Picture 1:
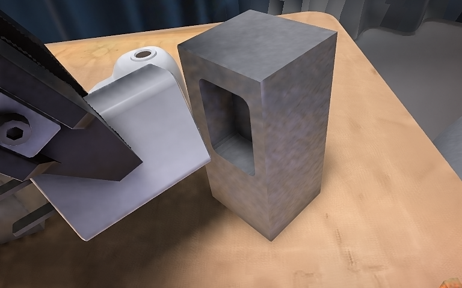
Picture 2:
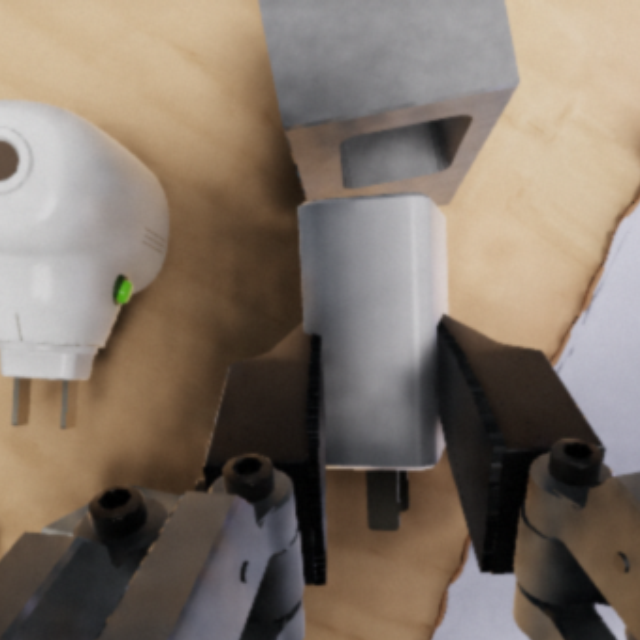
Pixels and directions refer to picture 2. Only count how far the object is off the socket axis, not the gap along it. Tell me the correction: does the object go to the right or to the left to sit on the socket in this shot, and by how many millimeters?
To the right, 6.3 millimeters

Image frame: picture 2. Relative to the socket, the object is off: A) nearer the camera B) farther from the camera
A

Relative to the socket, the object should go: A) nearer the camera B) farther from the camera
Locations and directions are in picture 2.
B

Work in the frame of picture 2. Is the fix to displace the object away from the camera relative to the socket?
Yes

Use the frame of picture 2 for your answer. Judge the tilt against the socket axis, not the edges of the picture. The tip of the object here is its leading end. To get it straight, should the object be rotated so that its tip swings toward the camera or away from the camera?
Away from the camera

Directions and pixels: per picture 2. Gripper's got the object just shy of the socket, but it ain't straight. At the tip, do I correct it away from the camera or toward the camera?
Away

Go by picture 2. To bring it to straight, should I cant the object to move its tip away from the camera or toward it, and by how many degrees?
Tip away from the camera, 4°

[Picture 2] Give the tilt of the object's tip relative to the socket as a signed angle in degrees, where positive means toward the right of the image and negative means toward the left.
+9°
